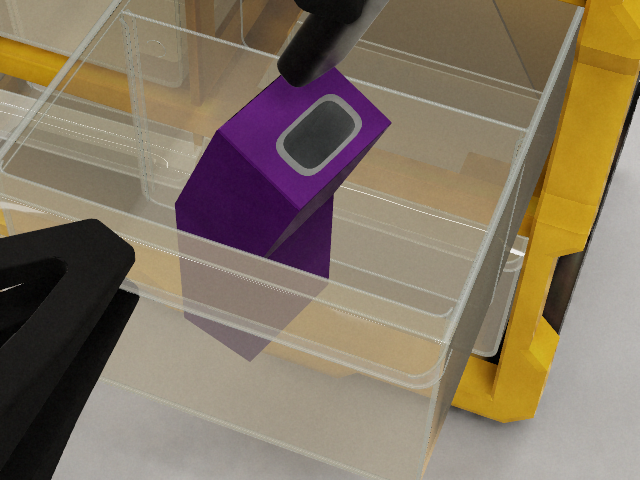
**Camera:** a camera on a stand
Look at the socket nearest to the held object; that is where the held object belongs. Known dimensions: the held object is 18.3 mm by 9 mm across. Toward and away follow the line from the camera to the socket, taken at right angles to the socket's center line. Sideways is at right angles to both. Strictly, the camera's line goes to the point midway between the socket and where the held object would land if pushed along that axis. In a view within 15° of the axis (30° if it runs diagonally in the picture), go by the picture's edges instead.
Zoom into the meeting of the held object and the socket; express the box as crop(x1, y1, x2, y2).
crop(170, 0, 410, 240)
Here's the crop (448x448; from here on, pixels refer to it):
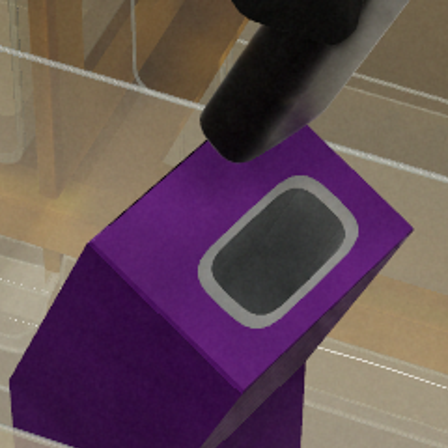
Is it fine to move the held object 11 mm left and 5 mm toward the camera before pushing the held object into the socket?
Not yet. That move goes the wrong way. Twist the held object 7.4 degrees counterclockwise, as seen from its rear end. Shift the held object 11 mm right and 5 mm toward the camera. Then guide it straight in.
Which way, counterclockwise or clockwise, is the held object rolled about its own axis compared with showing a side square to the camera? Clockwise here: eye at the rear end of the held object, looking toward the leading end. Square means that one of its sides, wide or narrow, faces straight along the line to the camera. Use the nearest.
clockwise
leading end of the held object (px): (261, 114)
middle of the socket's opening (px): (279, 250)
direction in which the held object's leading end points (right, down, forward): [-0.35, 0.36, 0.87]
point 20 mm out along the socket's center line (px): (332, 176)
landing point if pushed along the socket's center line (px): (225, 170)
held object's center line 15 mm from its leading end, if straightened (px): (301, 52)
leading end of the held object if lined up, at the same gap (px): (317, 198)
